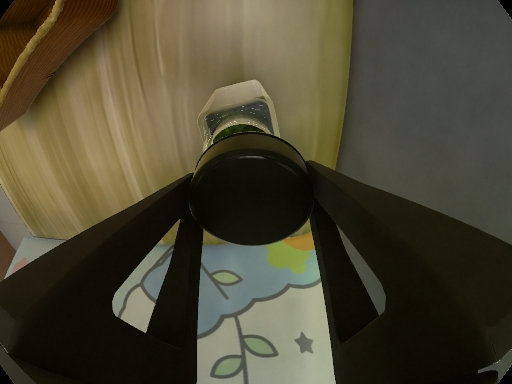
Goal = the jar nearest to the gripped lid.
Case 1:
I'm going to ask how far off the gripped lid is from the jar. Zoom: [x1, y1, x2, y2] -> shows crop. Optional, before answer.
[150, 60, 330, 240]
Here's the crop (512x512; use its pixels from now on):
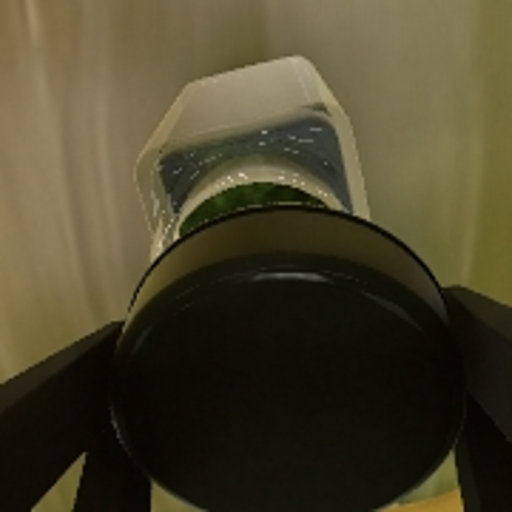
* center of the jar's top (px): (261, 276)
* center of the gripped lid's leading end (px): (289, 355)
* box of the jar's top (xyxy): [148, 167, 375, 368]
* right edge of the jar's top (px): (375, 272)
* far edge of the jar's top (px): (266, 368)
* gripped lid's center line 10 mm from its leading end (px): (287, 406)
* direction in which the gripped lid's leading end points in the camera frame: [0.00, -0.63, 0.78]
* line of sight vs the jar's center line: 27 degrees
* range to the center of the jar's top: 10.0 cm
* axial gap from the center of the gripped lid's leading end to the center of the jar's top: 23.1 mm
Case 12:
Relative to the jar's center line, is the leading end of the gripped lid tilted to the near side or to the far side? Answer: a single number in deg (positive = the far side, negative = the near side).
-2
